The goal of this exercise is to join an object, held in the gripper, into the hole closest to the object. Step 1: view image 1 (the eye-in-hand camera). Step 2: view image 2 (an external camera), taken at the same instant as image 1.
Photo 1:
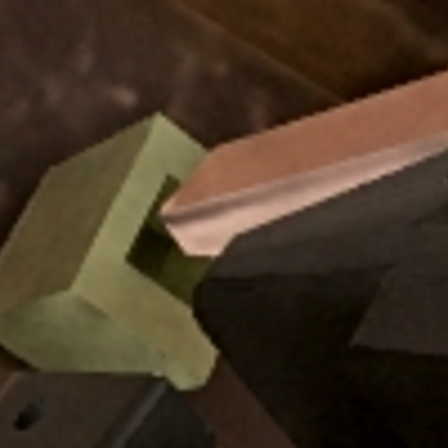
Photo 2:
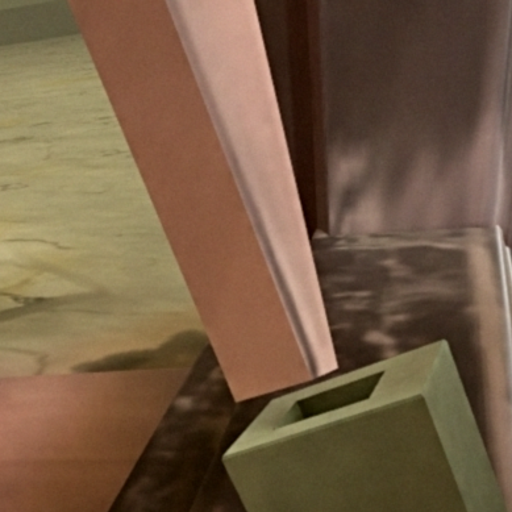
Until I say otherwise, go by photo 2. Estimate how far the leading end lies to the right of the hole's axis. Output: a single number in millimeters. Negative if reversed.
-6.0

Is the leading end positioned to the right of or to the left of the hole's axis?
left

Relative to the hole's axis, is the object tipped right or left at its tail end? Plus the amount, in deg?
6° right

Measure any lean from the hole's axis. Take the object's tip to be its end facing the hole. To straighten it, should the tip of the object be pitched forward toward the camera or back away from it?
The tip should be pitched back away from the camera.

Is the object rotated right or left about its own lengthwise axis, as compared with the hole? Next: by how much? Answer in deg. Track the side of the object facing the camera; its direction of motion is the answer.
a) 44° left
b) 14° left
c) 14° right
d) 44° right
b

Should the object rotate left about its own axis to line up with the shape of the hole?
no

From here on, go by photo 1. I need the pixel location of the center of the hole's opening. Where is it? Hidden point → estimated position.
(180, 240)

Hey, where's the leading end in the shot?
(200, 199)

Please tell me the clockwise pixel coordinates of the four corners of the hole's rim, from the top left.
(168, 172), (233, 221), (192, 310), (123, 260)

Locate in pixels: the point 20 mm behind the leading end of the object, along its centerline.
(281, 191)

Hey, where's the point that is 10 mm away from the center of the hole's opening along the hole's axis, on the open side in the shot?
(210, 229)

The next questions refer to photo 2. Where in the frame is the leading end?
(285, 385)

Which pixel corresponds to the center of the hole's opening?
(329, 399)

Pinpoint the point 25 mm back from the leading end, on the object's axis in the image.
(240, 243)

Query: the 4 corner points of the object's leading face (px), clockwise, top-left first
(235, 402), (263, 390), (338, 368), (311, 380)

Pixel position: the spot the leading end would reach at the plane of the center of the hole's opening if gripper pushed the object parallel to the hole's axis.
(297, 413)

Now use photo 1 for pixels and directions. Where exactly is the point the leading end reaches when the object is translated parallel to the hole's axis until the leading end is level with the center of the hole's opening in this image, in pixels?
(184, 206)
